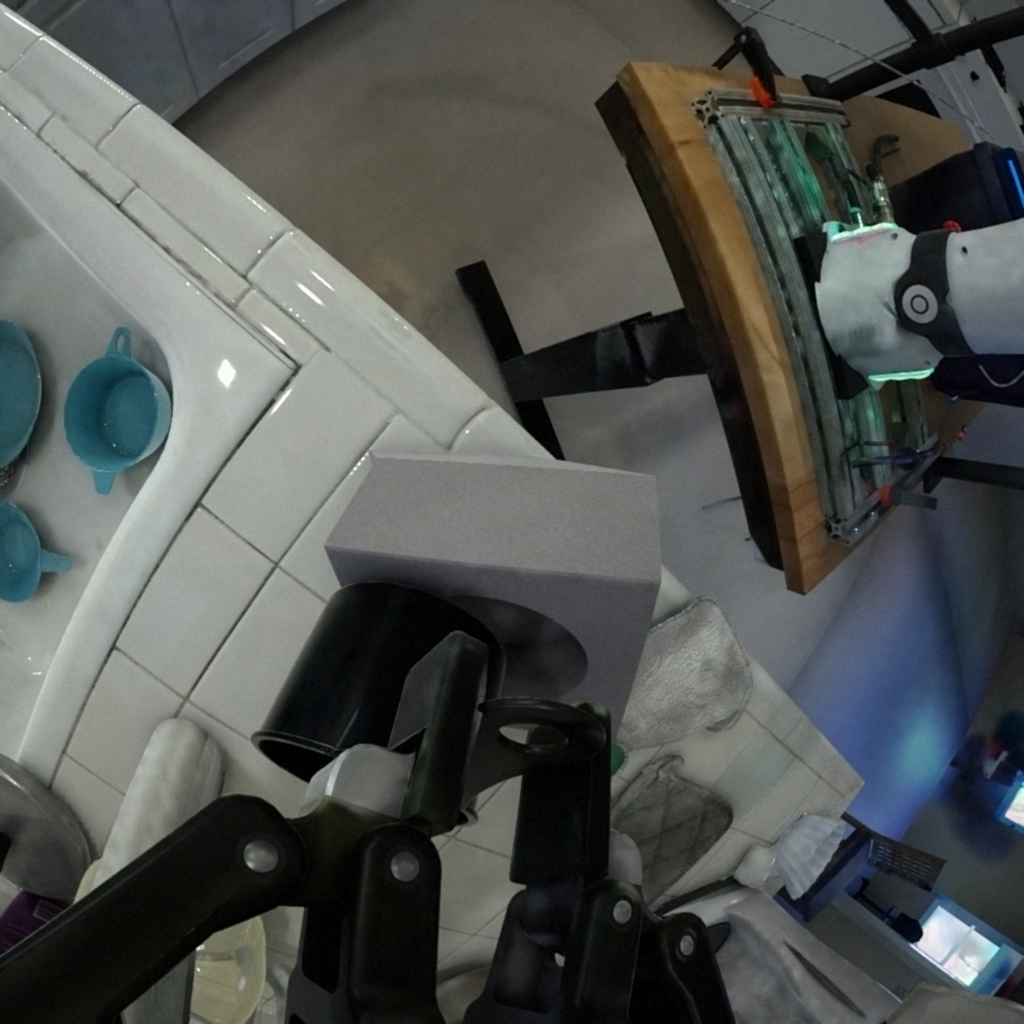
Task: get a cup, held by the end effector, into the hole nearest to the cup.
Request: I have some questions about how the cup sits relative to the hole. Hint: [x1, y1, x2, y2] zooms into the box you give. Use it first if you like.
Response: [0, 410, 580, 990]
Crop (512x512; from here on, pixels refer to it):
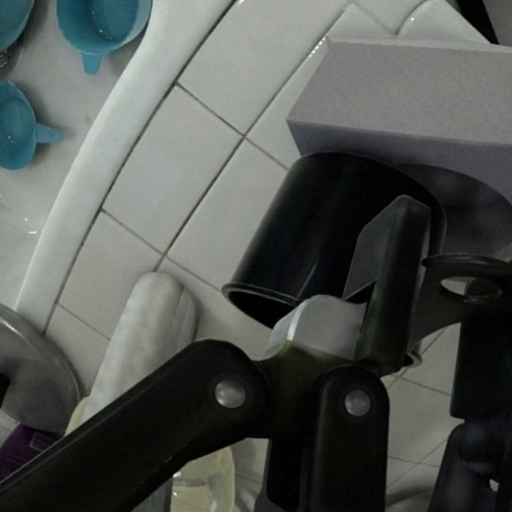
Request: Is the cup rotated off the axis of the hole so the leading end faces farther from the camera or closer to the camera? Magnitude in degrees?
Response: 2° closer
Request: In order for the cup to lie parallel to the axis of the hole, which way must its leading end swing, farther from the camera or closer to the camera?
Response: Farther
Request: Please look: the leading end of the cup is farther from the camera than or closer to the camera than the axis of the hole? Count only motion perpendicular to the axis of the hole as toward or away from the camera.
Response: Closer
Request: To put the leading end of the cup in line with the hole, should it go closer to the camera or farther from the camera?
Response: Farther
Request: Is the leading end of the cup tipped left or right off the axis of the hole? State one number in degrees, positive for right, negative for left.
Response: 1
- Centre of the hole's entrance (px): (433, 218)
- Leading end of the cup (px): (366, 201)
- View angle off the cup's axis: 62°
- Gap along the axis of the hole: 3.7 mm
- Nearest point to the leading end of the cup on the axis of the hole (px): (431, 225)
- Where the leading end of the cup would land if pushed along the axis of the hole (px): (369, 194)
